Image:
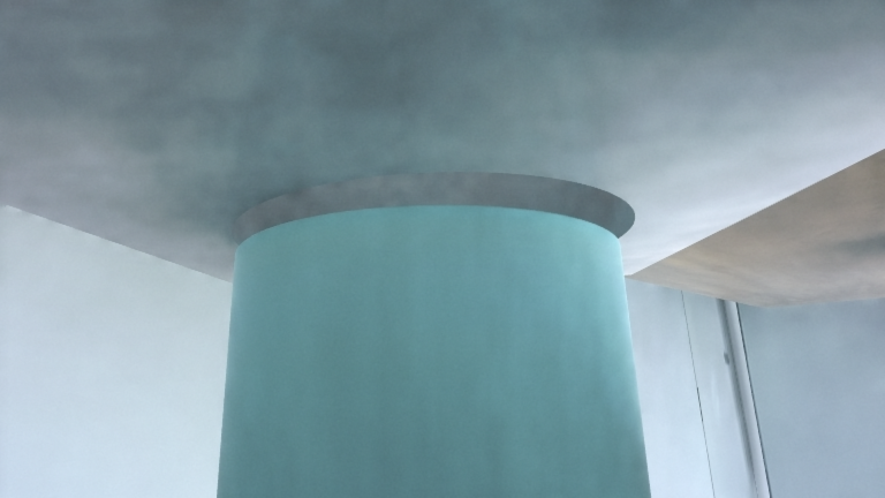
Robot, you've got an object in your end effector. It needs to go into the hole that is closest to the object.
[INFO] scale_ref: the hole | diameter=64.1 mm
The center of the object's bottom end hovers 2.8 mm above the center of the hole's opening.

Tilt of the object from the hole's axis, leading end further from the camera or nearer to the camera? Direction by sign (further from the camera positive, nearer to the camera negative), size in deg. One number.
+1
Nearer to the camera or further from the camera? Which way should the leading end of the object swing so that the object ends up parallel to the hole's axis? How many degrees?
1° nearer
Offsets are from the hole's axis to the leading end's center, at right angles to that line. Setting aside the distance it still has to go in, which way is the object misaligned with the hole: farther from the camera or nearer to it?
Farther
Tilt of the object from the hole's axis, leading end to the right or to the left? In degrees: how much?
1° right
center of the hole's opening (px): [435, 243]
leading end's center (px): [430, 263]
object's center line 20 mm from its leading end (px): [432, 381]
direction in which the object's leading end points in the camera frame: [-0.03, -0.97, 0.24]
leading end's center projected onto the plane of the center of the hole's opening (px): [429, 248]
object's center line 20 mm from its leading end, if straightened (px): [434, 381]
